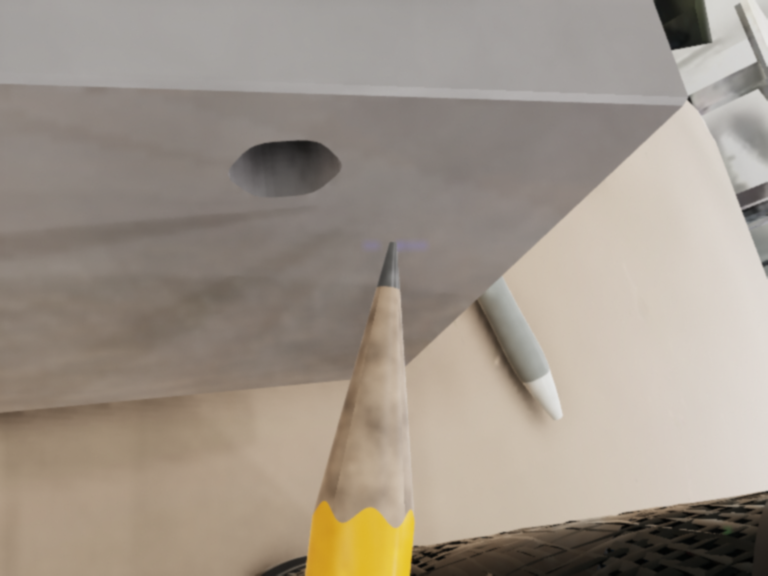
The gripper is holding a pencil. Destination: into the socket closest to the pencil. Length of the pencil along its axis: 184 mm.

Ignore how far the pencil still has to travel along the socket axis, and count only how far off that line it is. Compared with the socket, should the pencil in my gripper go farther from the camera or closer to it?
It should go closer to the camera.
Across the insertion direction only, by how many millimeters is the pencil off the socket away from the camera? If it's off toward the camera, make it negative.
+7 mm
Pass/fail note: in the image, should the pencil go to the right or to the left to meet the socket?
To the left
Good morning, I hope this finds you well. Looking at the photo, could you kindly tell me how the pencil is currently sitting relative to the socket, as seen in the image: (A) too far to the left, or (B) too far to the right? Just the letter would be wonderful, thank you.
B
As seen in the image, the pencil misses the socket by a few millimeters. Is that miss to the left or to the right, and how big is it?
To the right, 7 mm
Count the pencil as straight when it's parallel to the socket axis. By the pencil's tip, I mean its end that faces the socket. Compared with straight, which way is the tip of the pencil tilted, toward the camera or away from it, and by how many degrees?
Toward the camera, 6°
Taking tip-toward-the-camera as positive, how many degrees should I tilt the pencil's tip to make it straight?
-6 degrees
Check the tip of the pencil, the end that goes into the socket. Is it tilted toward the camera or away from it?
Toward the camera
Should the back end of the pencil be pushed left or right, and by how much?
Right, 15°
